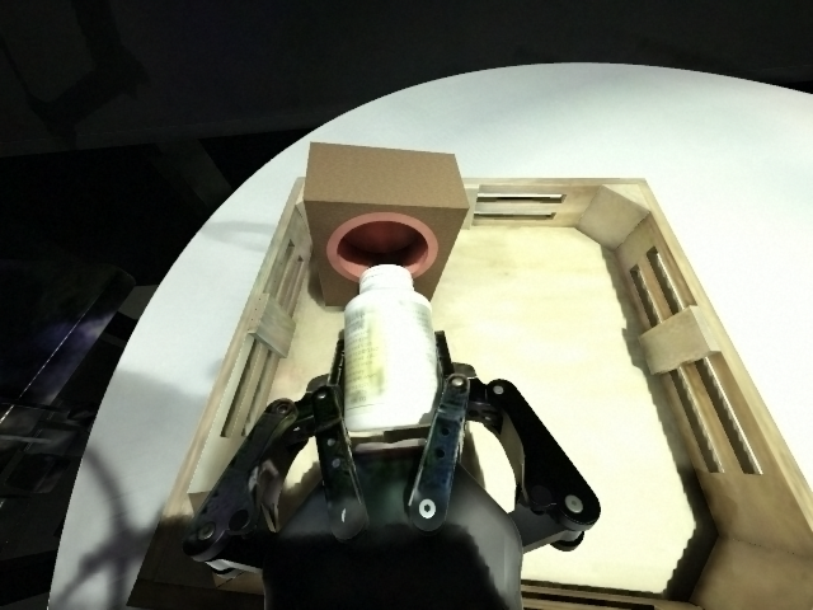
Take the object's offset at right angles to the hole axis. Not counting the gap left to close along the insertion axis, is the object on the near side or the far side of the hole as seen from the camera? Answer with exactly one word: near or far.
far
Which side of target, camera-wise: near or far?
Far.
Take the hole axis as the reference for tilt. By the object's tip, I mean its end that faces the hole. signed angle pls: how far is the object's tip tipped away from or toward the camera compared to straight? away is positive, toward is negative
-4°
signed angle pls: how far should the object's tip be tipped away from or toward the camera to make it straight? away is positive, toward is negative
+4°
